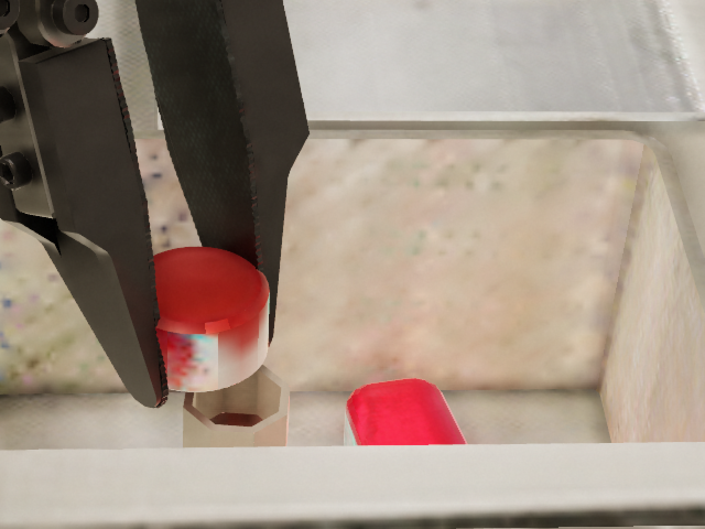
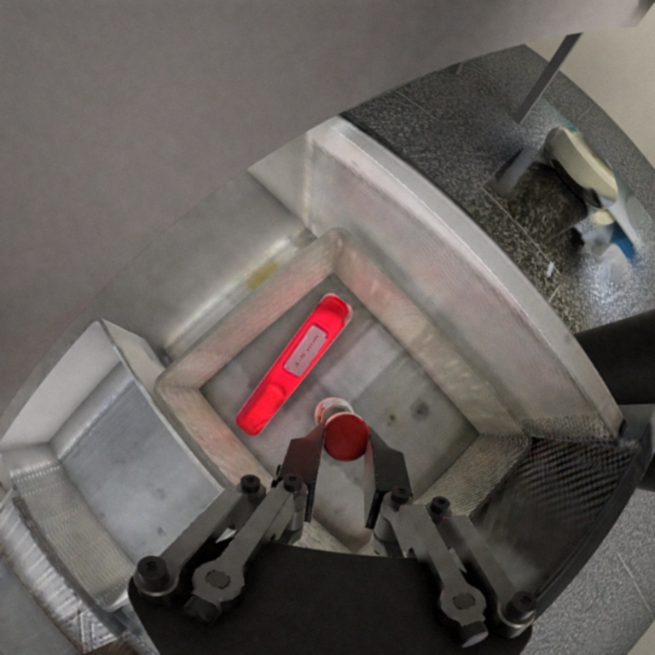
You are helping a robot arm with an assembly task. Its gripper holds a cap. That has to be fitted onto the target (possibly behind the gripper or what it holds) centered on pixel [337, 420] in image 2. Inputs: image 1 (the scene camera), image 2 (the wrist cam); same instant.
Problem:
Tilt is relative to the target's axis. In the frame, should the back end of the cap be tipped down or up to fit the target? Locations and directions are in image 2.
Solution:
up
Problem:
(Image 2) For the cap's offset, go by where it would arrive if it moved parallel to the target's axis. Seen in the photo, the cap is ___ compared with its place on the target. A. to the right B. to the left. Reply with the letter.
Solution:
A
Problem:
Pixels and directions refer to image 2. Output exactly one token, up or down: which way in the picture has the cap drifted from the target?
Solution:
down
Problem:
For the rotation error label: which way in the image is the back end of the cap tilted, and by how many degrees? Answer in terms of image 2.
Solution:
Left, 2°
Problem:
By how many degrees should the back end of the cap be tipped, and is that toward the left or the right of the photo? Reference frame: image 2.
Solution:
2°, toward the right.
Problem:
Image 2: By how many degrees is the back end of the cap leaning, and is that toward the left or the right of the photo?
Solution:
2°, toward the left.
